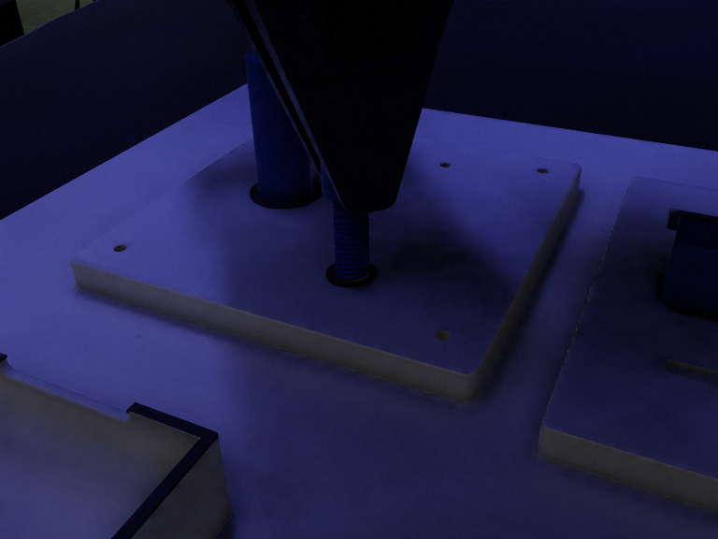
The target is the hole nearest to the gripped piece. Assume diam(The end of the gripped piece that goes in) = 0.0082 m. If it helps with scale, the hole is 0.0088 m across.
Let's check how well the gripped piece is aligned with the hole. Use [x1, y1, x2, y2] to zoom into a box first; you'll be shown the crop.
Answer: [270, 180, 420, 330]
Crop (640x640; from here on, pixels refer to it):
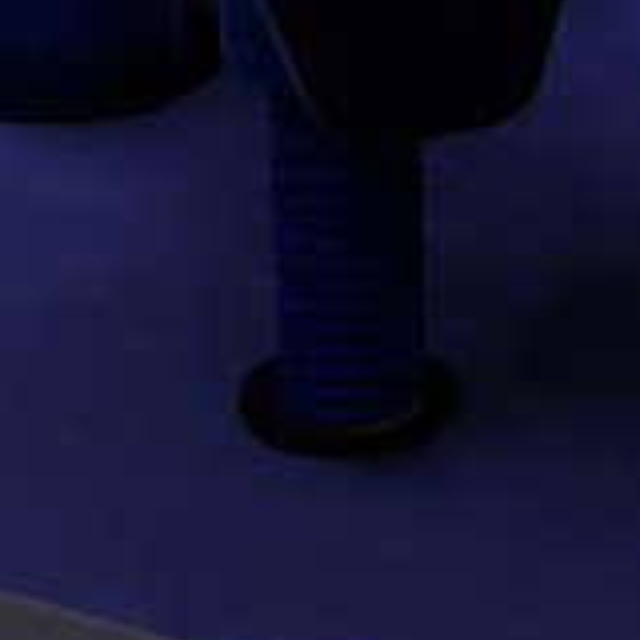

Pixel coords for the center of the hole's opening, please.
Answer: [347, 396]

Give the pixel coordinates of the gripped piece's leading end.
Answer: [352, 391]

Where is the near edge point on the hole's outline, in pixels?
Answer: [348, 439]

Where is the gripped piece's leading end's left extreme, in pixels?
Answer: [277, 393]

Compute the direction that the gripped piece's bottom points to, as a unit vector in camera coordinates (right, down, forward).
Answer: [0.02, 0.88, 0.47]

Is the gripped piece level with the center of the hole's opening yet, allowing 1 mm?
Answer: No

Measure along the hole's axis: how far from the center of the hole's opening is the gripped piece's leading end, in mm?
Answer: 3 mm

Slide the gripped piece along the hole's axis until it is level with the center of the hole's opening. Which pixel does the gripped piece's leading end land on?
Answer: [353, 441]

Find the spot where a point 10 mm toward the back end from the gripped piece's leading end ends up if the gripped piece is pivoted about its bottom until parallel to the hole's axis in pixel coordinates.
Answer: [347, 238]

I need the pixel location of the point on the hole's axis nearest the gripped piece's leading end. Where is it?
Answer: [346, 347]

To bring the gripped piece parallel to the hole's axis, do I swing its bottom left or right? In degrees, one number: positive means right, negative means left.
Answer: 0.3

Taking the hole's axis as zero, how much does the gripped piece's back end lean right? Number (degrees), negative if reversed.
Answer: 0.3

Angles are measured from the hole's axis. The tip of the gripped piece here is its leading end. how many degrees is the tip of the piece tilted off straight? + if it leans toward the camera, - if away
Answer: +5.2°

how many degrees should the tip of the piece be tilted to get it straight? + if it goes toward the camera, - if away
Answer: -5.2°

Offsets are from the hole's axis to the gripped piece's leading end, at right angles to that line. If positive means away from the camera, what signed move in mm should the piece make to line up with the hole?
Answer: +5 mm

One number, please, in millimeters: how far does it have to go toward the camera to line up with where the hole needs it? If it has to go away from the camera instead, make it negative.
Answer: -5 mm
